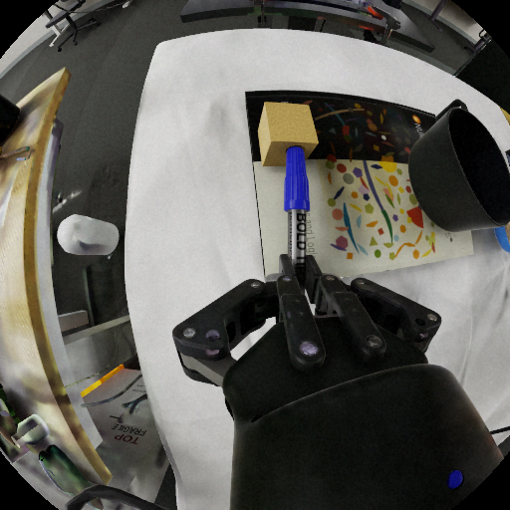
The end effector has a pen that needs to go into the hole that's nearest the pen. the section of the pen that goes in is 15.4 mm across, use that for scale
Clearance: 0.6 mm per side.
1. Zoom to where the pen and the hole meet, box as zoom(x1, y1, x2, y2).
zoom(250, 110, 350, 210)
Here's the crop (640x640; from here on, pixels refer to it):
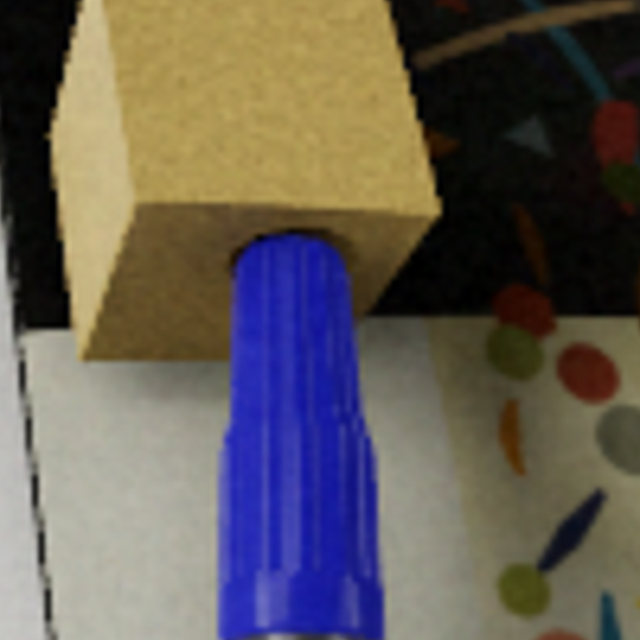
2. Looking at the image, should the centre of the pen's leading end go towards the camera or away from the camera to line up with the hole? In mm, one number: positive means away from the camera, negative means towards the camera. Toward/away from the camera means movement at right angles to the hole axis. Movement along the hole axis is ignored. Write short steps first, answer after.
Leading end at [290, 256], hole at [292, 260]
Gap along the axis ≈ 1.6 mm
Pushed straight in, it lands at [288, 246]
Its miss has a component of 15.2 px towards the camera
Scale that way ≈ 3.8 px/mm
Offset = 15.2 / 3.8 = 4.0 mm
=> +4.0
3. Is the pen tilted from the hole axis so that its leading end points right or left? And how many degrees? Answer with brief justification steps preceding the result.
Leading end at [290, 256]
30 mm back along its center line: [298, 481]
If it were straight, that would be at [328, 474]
The difference has a component of 30.6 px left
At about 8.47 px/mm, that's 30.6 / 8.47 = 3.6 mm
Its tail end leans asin(3.6 / 30) = 7° that way, so its leading end points right
=> 7° right
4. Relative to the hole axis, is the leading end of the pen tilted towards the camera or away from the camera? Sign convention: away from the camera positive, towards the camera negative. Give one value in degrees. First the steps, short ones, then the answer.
If it were straight, the pen would be seen about 61° from end-on
It's seen about 64° from end-on
Its tail end leans 64 - 61 = 3° away from the camera, so its leading end points towards the camera
=> -3
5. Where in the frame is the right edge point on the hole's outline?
[358, 251]
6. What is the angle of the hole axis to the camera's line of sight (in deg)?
61
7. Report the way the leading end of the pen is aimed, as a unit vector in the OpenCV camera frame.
[0.01, -1.00, -0.02]
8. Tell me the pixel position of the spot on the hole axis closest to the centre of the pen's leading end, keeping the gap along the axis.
[294, 271]
